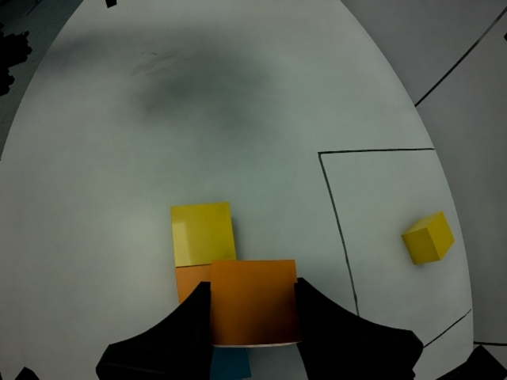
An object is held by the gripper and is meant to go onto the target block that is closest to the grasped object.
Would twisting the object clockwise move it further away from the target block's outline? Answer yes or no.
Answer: Yes
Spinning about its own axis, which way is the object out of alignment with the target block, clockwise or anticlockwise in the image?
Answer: It's out clockwise.
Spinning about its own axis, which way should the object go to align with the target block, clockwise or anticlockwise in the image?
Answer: It should go anticlockwise.
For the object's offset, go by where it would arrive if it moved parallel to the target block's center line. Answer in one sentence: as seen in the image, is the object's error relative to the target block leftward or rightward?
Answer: Its error is rightward.
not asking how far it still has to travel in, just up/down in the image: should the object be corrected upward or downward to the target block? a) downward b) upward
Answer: b
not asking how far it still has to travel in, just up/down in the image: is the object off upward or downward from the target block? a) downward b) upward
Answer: a
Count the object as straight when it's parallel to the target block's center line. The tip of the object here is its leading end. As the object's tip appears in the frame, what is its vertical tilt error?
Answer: Tip tilted down
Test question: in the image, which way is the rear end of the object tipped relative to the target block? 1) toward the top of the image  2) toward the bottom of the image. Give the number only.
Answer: 1
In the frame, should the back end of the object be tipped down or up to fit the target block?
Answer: down
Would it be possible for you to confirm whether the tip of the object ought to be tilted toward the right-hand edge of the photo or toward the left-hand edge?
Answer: It ought to be tilted toward the left-hand edge.
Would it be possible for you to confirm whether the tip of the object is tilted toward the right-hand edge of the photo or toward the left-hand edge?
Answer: It is tilted toward the right-hand edge.
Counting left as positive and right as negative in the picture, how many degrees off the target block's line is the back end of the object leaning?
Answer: 6°
